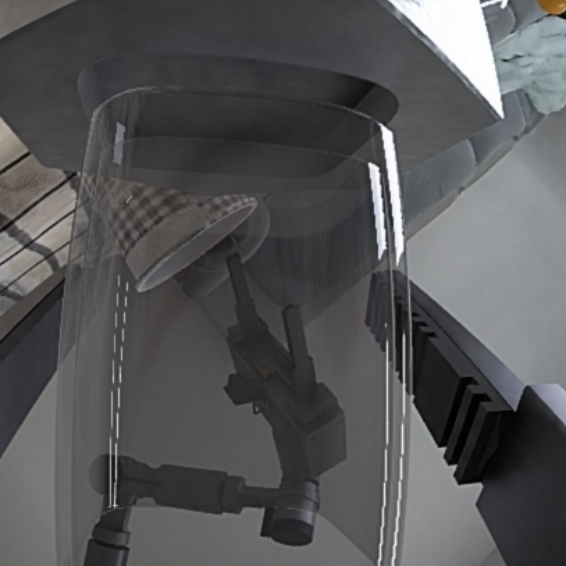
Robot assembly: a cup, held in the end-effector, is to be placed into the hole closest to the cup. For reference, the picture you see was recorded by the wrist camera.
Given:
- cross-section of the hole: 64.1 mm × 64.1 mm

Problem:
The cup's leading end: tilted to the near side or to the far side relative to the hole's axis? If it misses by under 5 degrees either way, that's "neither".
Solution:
far side
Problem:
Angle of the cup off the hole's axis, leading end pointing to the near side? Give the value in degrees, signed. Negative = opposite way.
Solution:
-7
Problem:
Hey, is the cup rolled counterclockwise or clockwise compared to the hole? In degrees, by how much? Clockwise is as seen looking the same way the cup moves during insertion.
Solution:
counterclockwise, 1 degree
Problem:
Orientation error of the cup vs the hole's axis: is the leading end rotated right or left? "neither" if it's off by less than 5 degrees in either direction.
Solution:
neither
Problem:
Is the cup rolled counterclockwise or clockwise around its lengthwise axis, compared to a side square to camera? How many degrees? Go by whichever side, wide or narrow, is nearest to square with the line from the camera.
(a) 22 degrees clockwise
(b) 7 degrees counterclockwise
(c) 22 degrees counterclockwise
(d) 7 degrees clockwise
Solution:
d
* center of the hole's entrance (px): (229, 131)
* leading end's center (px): (234, 161)
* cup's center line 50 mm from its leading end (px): (227, 390)
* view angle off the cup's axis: 63 degrees
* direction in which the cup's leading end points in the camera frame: [0.03, -1.00, 0.09]
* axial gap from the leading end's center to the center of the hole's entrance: 8.0 mm
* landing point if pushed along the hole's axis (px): (235, 129)
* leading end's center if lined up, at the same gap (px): (228, 163)
